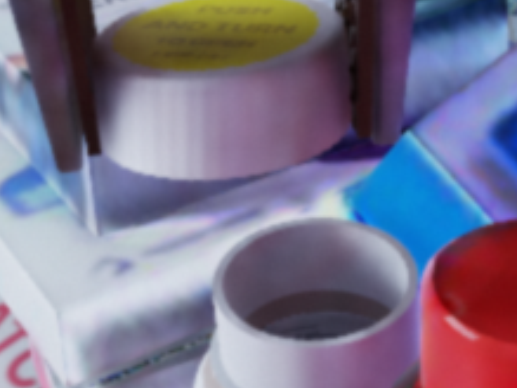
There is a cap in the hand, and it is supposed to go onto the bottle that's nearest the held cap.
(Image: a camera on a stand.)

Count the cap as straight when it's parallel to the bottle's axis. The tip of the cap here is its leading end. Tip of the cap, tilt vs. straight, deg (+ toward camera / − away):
11°
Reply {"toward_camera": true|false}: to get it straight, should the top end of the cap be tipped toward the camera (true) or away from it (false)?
{"toward_camera": true}
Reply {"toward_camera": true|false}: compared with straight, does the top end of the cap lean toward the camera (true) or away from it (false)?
{"toward_camera": false}
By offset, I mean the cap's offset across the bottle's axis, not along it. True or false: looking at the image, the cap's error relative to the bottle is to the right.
False
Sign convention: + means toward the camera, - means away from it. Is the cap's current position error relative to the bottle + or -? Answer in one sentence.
The error is -.
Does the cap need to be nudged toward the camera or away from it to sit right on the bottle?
Toward it
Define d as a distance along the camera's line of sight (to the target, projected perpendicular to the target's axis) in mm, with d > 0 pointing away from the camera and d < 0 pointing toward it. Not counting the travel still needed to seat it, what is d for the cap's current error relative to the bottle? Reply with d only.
6.6
